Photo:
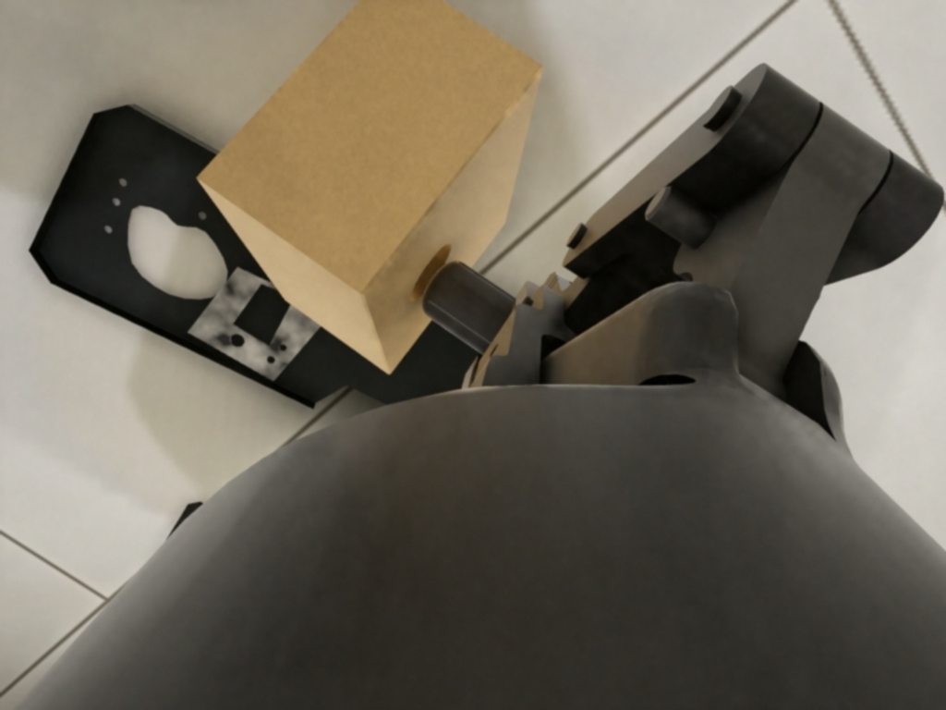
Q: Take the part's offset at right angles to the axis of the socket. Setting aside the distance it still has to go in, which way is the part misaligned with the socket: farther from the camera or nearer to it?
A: Farther
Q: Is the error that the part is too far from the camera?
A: Yes
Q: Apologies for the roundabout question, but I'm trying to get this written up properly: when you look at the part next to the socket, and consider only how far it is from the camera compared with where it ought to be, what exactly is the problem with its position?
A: It's too far from the camera
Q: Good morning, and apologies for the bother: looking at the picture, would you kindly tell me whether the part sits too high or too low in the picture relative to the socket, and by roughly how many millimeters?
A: Too low, by 1.6 mm
